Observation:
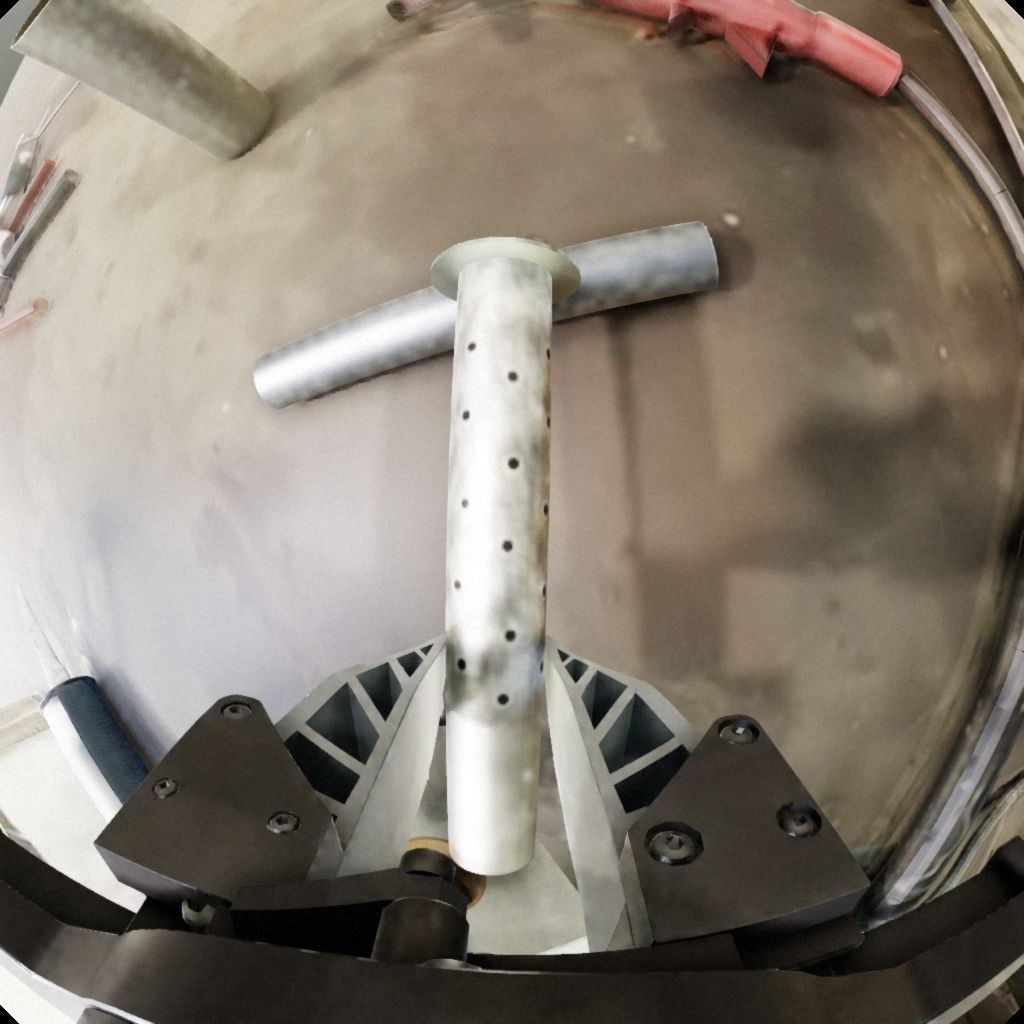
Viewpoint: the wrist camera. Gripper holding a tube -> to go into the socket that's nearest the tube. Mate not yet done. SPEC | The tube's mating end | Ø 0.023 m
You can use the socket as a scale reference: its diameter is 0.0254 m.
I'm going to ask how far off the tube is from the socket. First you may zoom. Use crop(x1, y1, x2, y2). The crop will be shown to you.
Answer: crop(260, 550, 720, 1010)
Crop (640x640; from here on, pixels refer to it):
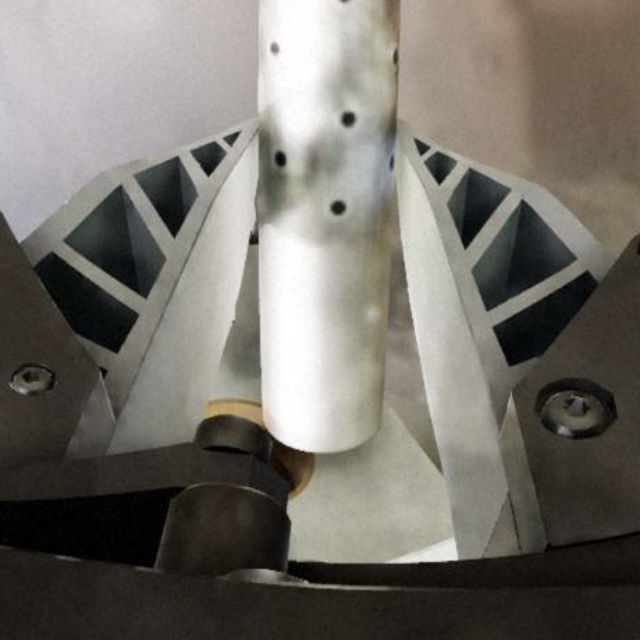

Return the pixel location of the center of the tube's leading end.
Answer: (322, 417)

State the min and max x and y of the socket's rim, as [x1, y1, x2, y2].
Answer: [174, 403, 308, 503]

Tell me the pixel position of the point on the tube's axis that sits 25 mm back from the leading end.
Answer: (324, 313)

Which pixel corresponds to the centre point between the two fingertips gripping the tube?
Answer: (328, 159)

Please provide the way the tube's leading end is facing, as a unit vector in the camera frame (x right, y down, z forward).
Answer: [-0.03, 1.00, -0.01]

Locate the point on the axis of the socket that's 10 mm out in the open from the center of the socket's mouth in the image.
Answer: (249, 420)

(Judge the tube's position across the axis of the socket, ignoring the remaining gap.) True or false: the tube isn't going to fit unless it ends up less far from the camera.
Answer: True

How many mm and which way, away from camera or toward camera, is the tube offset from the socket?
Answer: 10.4 mm away from the camera.

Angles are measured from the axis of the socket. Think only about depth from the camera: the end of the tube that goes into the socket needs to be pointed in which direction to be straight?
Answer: Away from the camera

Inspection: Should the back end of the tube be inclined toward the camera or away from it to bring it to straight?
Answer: The back end should be inclined 9° toward the camera.

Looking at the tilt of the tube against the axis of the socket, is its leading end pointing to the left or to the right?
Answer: Right

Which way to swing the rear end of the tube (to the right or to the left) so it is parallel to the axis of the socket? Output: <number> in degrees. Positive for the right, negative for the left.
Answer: 13
